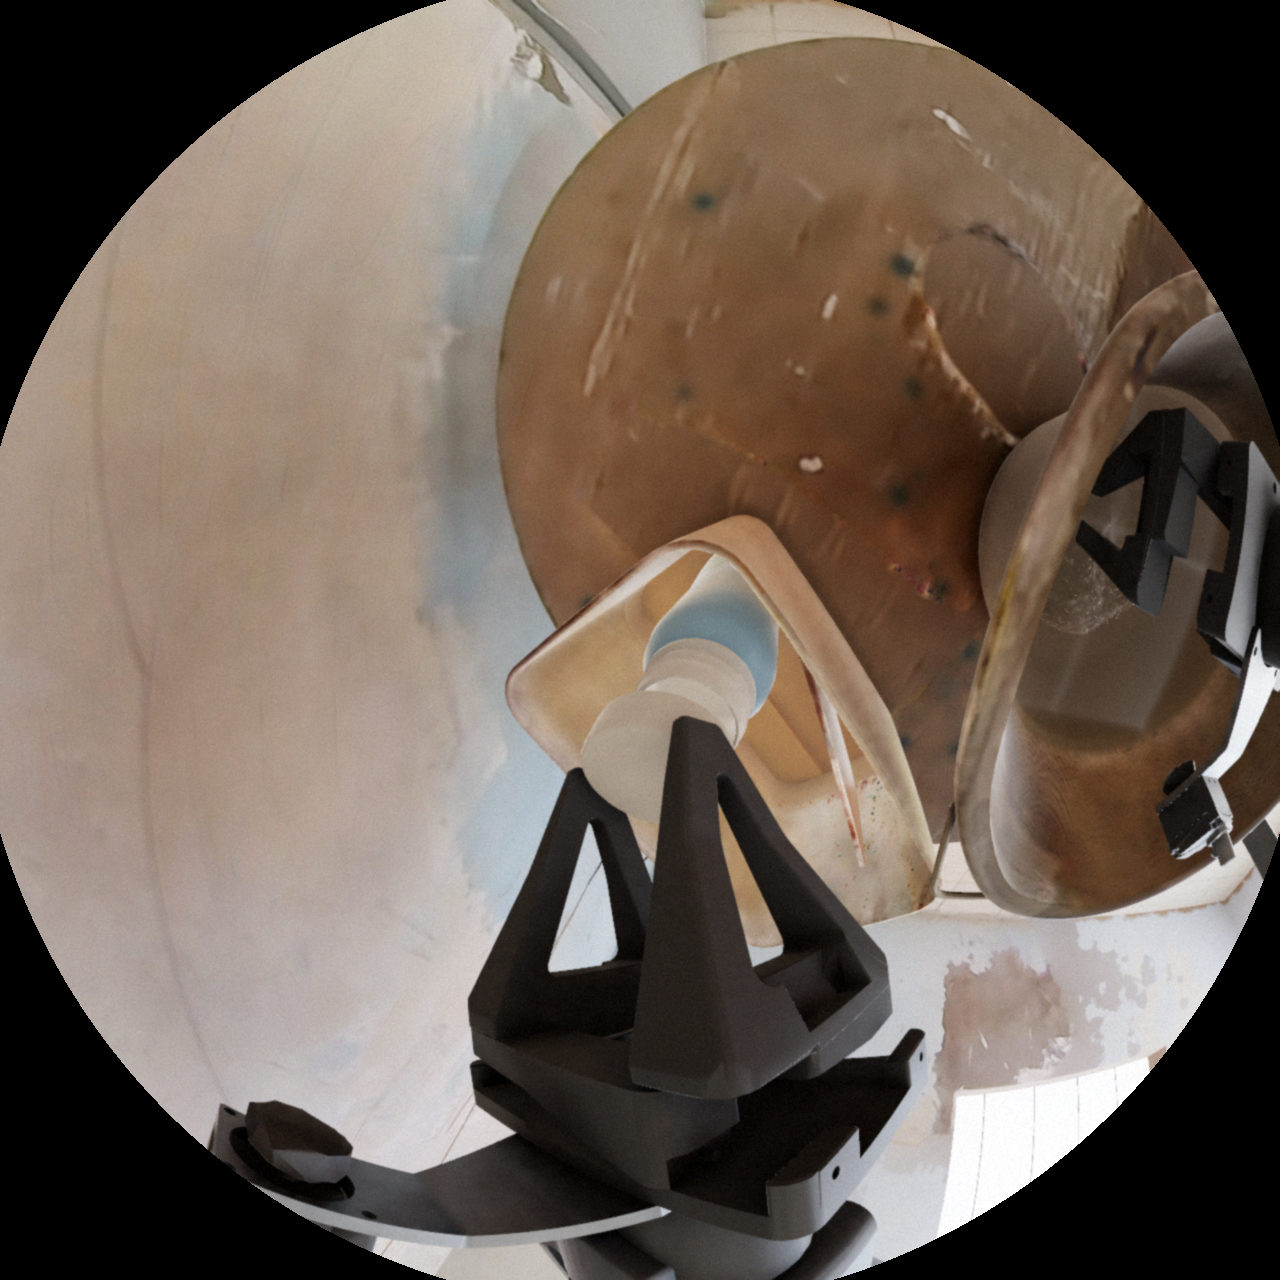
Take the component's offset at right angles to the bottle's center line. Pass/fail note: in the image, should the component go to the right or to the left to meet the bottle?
To the right

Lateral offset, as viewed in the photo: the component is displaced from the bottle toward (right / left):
Left

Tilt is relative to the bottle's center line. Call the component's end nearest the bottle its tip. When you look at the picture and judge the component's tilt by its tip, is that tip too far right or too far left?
The tip is too far left.

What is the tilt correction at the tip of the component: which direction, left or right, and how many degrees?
Right, 4°

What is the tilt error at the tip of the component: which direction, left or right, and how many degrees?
Left, 4°

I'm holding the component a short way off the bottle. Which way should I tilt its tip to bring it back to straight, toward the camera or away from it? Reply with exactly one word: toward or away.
away

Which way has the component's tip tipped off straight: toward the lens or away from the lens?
Toward the lens, by 6°.

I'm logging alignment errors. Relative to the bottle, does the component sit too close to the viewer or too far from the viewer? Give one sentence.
It sits too far from the viewer.
